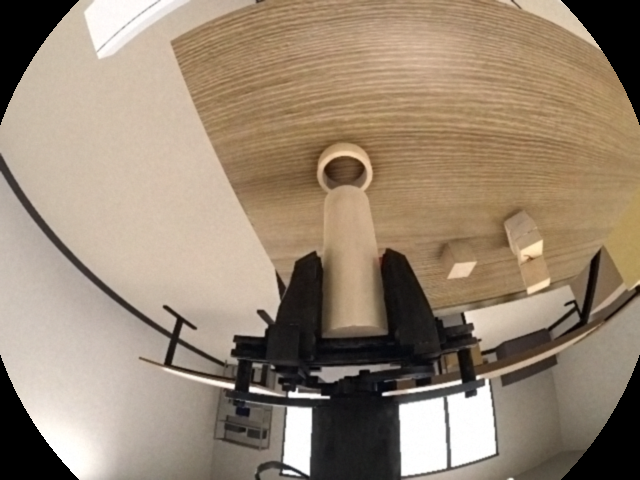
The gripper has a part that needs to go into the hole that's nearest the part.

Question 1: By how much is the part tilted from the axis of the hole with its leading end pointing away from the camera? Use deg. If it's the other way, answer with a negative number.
1

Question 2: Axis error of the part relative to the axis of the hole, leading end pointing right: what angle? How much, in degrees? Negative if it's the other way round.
-1

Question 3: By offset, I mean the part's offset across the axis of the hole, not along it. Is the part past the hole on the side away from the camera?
Yes

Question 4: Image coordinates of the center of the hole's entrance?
(344, 175)

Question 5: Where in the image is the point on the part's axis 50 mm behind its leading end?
(351, 263)

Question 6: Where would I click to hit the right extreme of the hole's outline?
(367, 174)

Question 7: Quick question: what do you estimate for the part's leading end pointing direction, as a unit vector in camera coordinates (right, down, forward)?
[0.03, -0.73, 0.68]

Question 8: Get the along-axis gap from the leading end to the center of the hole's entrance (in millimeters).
25.5 mm

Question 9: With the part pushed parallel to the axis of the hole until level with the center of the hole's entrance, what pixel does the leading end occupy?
(344, 181)

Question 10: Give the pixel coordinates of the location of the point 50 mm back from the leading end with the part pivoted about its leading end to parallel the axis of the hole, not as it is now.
(350, 264)
